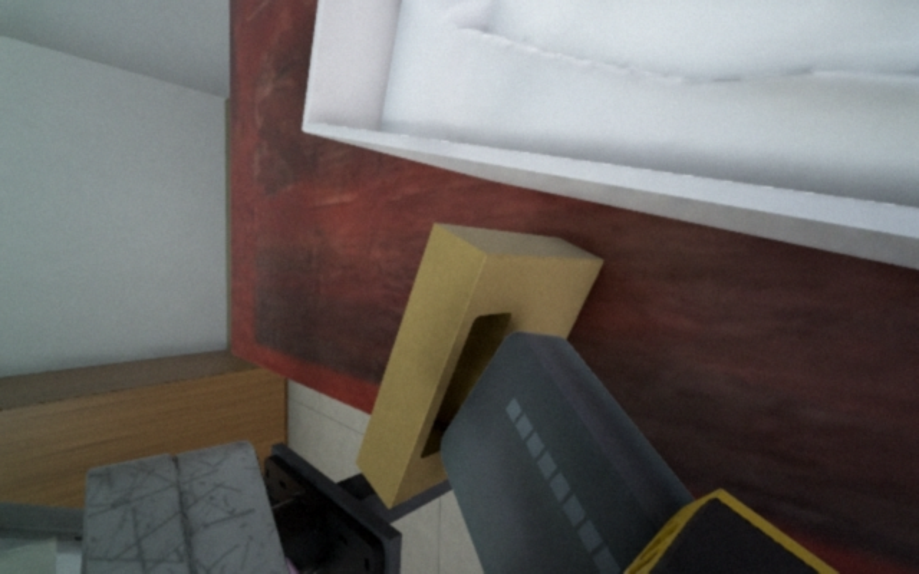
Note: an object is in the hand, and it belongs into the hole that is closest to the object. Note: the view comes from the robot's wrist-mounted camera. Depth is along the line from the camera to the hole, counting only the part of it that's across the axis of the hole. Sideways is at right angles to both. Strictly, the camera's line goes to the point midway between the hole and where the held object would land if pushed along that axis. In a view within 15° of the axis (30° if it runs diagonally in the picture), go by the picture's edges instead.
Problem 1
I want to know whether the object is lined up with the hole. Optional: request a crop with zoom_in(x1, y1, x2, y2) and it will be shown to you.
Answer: zoom_in(300, 134, 740, 574)
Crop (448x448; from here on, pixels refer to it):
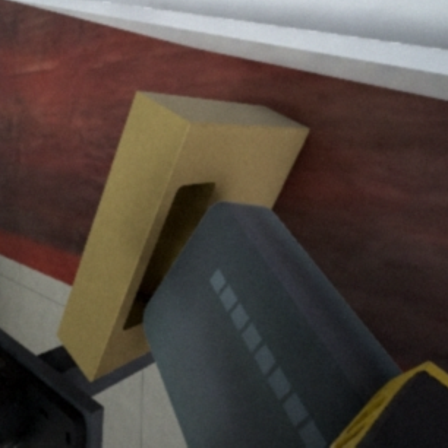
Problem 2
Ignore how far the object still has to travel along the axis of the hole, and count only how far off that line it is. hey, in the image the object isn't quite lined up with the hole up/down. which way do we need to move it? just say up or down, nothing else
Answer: down
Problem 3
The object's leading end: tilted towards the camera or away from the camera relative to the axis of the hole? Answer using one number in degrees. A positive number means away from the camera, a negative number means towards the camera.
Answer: +9.3
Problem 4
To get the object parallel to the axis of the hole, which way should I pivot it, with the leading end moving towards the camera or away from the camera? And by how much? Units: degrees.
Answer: towards, 9.3 deg
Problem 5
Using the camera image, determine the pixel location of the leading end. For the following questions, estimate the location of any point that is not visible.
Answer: (196, 260)
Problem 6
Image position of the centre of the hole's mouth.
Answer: (168, 258)
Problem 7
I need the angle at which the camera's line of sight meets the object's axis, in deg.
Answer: 57.7 deg
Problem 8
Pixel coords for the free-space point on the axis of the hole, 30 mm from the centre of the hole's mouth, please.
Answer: (223, 307)
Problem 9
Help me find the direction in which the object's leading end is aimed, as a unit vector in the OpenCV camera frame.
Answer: [-0.36, -0.59, 0.72]
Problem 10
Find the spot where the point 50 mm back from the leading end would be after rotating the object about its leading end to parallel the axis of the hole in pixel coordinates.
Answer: (305, 352)
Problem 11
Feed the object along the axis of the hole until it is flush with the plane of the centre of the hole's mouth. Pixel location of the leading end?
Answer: (177, 244)
